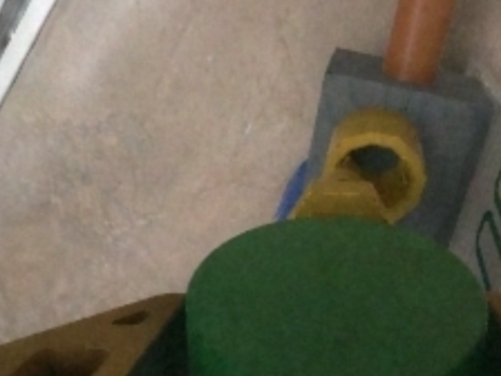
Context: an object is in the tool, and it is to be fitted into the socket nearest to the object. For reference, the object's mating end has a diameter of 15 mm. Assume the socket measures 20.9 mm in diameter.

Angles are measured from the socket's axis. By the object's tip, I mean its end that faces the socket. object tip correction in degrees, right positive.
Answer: 3.3
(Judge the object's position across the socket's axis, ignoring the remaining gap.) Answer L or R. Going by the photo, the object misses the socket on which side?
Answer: L
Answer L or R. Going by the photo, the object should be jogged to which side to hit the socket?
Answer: R
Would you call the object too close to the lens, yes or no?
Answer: No
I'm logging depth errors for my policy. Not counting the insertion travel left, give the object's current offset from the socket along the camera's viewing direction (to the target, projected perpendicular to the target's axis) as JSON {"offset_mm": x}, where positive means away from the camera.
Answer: {"offset_mm": 2.6}
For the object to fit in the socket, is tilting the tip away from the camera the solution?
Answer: No
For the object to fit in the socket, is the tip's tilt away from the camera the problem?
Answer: Yes
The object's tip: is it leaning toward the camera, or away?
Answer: away
